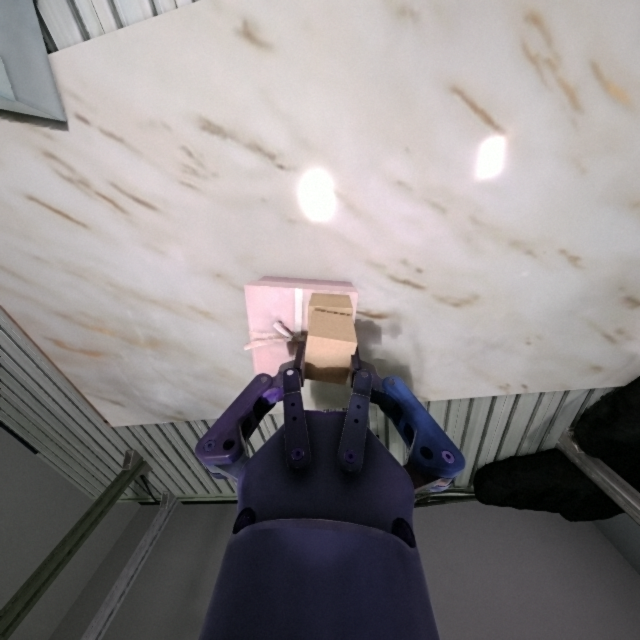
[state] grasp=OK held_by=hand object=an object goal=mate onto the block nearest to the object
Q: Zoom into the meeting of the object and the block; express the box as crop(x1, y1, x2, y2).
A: crop(260, 290, 360, 390)
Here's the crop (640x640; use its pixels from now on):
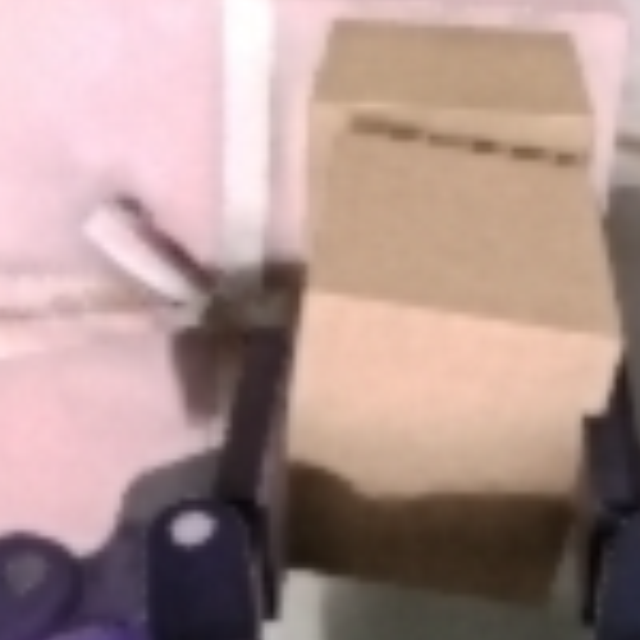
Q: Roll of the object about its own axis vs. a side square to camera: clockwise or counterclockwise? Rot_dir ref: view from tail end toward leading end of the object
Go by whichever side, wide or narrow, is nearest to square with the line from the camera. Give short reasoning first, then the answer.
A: Across its leading end, its midline runs from (319, 253) to (560, 291)
Square to the camera, that would run from (319, 268) to (562, 277)
So it's rolled about 8° clockwise
=> Clockwise
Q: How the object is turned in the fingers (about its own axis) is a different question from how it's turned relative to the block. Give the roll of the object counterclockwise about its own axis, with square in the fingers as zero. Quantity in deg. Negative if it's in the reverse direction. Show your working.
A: Across its leading end, its midline runs from (319, 253) to (560, 291)
Square in the fingers, that would run from (319, 270) to (562, 274)
So it's rolled about 10° clockwise
=> -10
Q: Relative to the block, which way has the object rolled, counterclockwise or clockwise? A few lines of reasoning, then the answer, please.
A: Across its leading end, its midline runs from (319, 253) to (560, 291)
Matched to the block, that would run from (319, 264) to (562, 281)
So it's rolled about 6° clockwise
=> Clockwise
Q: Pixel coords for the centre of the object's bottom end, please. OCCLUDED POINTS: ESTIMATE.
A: (440, 272)
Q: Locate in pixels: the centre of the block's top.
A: (441, 250)
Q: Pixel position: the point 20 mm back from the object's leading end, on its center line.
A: (437, 341)
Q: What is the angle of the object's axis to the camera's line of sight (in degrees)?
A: 32
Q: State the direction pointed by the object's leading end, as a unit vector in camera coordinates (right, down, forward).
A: [0.06, -0.48, 0.88]
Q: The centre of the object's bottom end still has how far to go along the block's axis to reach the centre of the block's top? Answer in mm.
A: 6.5 mm
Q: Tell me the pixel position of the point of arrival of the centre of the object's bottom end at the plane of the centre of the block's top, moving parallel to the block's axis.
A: (440, 254)
